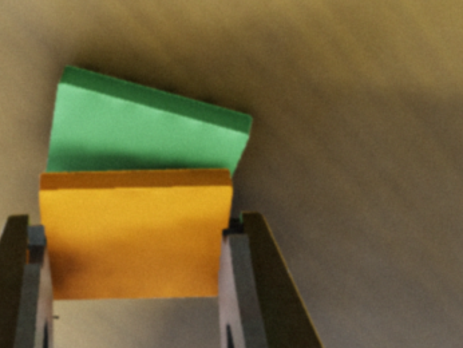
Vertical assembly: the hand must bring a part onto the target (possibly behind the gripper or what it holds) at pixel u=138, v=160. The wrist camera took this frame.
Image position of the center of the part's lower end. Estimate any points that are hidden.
x=133, y=228
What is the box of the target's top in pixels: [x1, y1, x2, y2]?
[43, 82, 250, 228]
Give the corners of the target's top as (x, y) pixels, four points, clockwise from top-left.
x=57, y=82, x=250, y=136, x=210, y=228, x=43, y=181
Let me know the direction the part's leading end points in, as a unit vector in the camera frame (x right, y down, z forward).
[-0.02, -0.70, 0.72]
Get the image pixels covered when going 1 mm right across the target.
7.5
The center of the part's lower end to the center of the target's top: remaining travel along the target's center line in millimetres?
5.6 mm
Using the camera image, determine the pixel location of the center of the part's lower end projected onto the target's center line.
x=129, y=196
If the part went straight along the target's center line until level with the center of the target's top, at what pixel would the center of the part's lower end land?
x=142, y=193
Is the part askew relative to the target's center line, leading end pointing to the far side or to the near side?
Far side
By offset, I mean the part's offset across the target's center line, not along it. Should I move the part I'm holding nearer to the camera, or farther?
I should move it nearer.
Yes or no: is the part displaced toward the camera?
No
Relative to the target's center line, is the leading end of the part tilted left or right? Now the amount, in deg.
Left, 14.5°
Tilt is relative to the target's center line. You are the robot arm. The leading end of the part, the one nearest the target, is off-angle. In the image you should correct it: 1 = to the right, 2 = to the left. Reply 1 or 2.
1
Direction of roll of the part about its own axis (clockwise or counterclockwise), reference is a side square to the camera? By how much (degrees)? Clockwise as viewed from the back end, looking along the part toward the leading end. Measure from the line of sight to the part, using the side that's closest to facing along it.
Clockwise, 2.9°
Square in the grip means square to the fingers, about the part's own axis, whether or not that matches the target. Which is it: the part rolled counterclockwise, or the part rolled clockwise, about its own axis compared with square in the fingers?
Clockwise
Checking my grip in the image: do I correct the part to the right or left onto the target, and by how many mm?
Left, 1.6 mm
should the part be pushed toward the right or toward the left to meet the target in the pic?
toward the left
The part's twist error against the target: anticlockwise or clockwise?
The twist error is anticlockwise.
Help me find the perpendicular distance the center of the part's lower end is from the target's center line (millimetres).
8.3 mm
